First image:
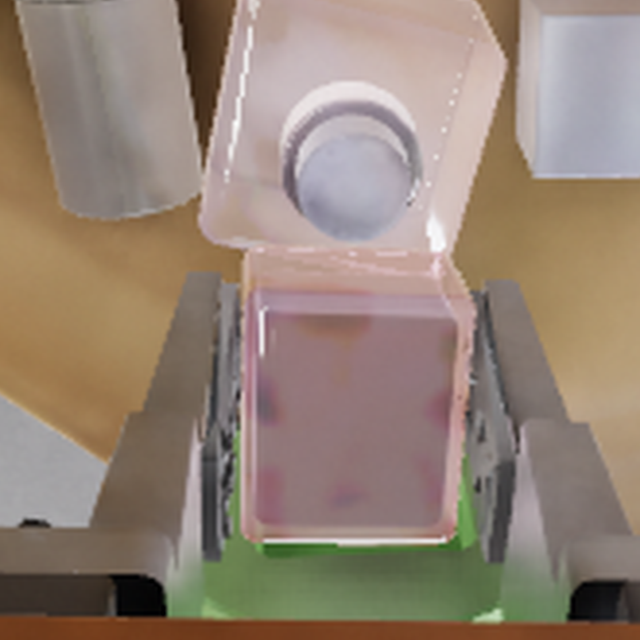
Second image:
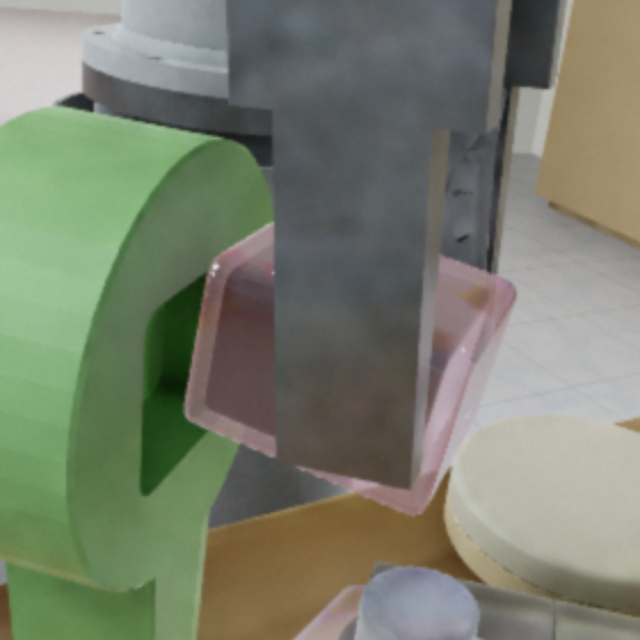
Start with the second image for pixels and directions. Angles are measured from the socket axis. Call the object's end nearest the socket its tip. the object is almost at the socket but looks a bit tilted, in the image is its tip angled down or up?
its tip is angled up.

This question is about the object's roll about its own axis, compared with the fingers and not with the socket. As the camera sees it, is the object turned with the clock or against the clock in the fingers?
against

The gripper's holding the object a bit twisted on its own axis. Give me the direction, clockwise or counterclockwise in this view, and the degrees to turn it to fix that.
Clockwise, 3.2°

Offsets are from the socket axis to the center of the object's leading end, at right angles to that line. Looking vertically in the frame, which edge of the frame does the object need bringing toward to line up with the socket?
The bottom edge

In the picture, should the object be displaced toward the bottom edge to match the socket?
Yes

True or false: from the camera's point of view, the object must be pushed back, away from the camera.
True

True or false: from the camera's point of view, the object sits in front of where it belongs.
True

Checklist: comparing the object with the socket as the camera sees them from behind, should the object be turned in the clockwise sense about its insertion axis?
Yes
